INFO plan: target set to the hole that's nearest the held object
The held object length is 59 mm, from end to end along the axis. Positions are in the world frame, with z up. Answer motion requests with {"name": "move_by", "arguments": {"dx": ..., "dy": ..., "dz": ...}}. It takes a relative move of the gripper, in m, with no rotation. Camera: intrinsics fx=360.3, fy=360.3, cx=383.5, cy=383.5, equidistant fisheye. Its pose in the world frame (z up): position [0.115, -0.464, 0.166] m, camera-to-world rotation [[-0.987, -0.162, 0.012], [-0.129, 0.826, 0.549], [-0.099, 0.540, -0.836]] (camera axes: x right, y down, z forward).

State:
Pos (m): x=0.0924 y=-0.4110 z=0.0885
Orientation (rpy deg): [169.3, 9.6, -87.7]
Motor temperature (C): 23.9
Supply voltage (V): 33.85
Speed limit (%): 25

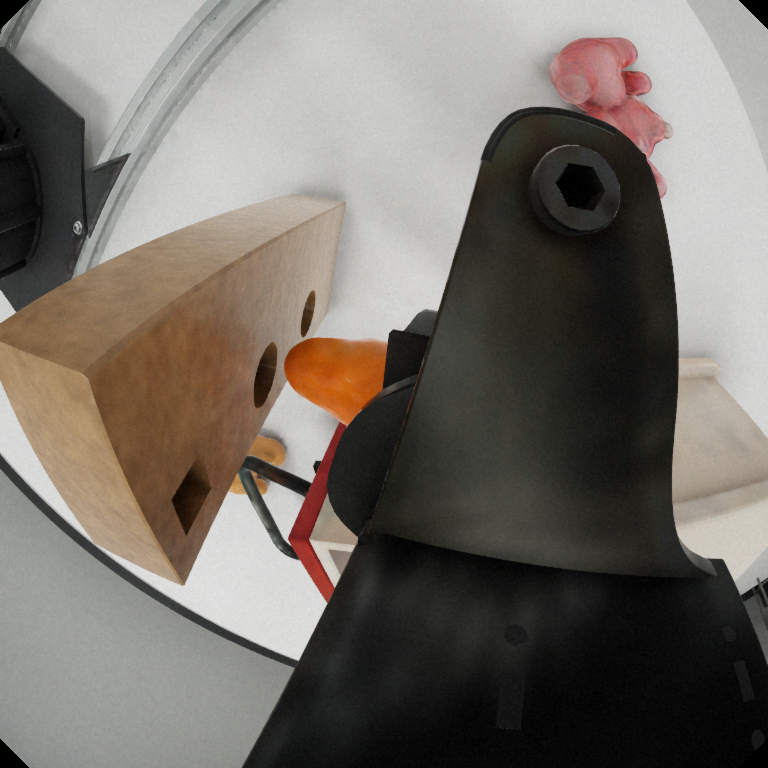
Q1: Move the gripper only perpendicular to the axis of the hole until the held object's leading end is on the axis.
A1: {"name": "move_by", "arguments": {"dx": 0.0006, "dy": 0.0077, "dz": -0.0013}}

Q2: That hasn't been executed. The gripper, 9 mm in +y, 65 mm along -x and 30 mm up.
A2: {"name": "move_by", "arguments": {"dx": -0.0650, "dy": 0.0090, "dz": 0.0300}}
